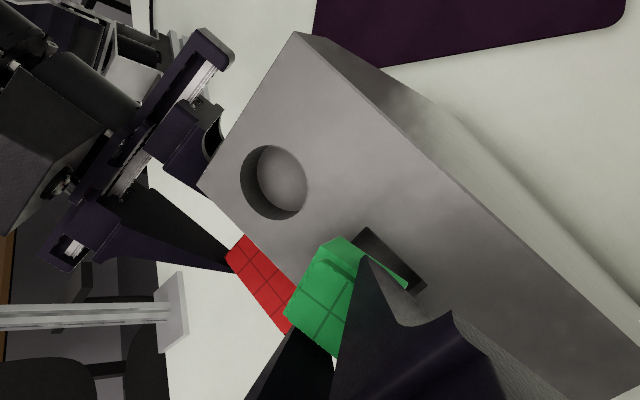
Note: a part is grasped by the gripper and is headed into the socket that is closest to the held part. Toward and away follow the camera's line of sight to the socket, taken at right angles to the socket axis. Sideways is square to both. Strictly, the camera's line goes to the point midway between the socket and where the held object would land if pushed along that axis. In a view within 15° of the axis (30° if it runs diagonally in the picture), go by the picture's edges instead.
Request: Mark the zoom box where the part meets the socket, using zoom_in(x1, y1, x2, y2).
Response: zoom_in(270, 160, 490, 380)
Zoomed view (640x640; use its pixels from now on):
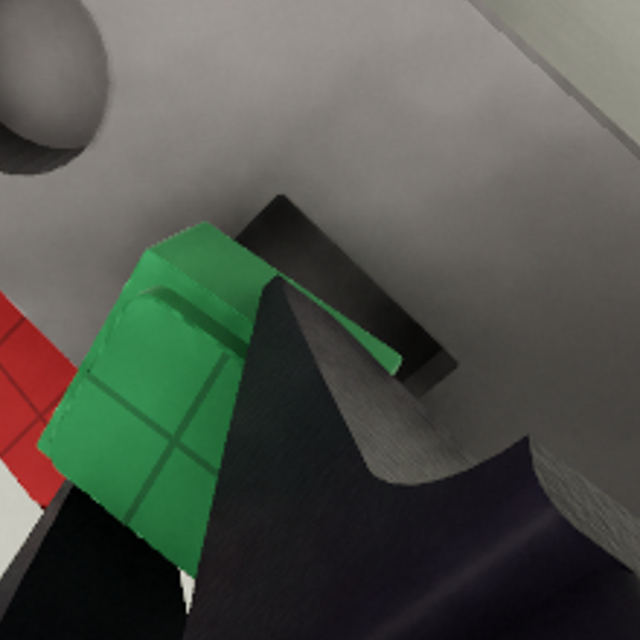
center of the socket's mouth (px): [291, 348]
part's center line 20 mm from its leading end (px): [187, 429]
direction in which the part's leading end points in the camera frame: [0.41, -0.09, 0.91]
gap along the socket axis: 14.2 mm
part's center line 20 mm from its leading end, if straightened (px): [189, 457]
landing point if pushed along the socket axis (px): [274, 335]

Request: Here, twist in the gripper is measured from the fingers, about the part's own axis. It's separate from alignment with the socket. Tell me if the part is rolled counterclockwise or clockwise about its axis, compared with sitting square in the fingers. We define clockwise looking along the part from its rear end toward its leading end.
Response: counterclockwise

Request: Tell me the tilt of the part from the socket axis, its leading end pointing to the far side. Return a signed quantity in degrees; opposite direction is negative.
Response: 8

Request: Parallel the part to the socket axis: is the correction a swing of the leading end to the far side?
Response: no

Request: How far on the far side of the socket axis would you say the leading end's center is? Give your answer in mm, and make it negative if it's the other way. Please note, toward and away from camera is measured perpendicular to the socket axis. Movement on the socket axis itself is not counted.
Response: -0.1

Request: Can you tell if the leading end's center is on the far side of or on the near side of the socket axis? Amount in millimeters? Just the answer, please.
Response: near side, 0.1 mm

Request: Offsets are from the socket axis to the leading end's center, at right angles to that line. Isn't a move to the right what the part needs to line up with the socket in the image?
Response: Yes

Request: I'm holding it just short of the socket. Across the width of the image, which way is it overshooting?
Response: To the left.

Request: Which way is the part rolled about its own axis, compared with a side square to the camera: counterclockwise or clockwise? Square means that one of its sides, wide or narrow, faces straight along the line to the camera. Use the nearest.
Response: counterclockwise

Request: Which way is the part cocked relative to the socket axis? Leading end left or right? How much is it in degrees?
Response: right, 6°

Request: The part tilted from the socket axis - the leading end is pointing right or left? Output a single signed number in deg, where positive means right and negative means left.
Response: 6

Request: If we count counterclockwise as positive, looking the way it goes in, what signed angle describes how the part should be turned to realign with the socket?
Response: -14°
